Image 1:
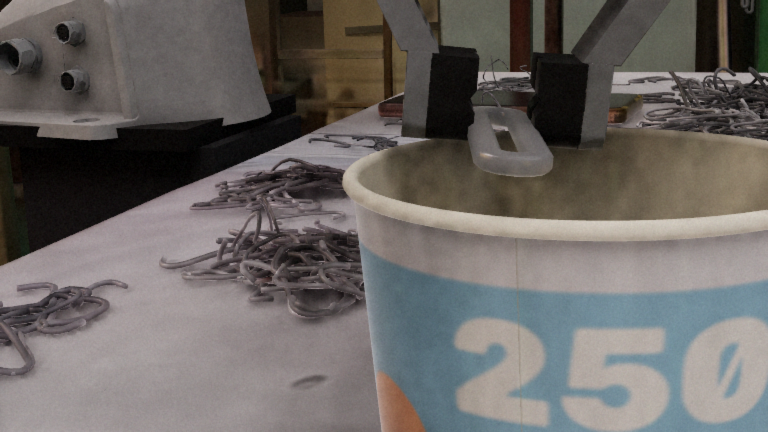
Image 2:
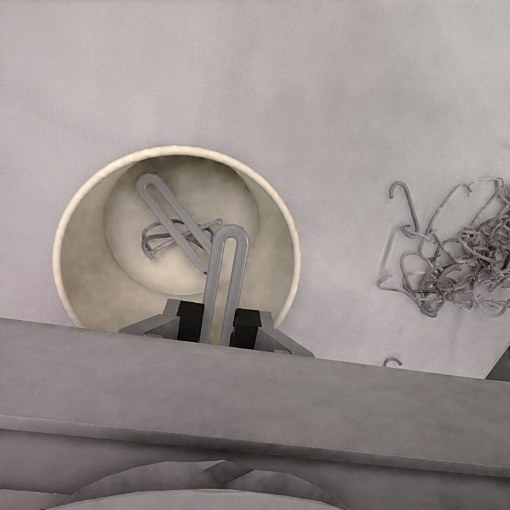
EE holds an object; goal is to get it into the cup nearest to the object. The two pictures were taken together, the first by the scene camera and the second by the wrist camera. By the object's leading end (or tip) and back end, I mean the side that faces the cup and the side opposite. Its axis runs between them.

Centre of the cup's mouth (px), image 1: (590, 165)
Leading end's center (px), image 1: (503, 146)
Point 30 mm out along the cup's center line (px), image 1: (592, 7)
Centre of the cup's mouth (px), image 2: (182, 272)
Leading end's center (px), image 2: (221, 295)
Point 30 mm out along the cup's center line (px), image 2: (181, 308)
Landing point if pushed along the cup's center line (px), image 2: (221, 292)
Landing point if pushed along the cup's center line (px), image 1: (503, 161)
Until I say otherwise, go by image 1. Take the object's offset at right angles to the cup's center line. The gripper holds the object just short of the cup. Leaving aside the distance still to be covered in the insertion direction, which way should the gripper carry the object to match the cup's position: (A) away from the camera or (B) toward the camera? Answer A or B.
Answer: B
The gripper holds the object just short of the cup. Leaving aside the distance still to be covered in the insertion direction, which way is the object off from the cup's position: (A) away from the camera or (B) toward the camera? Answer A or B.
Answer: A
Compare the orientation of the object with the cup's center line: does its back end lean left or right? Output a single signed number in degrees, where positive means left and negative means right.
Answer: -6
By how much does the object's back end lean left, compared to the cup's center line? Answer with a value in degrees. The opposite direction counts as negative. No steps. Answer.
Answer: -6
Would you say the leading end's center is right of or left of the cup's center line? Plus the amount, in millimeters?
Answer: Left, 16.9 mm
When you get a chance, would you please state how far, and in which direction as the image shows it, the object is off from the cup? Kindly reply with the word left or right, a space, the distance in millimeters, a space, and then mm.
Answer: left 16.9 mm
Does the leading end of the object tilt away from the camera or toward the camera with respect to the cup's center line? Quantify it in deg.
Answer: 0 deg
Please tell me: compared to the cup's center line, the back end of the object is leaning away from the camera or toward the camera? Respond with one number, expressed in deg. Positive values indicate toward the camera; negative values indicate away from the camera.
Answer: 0
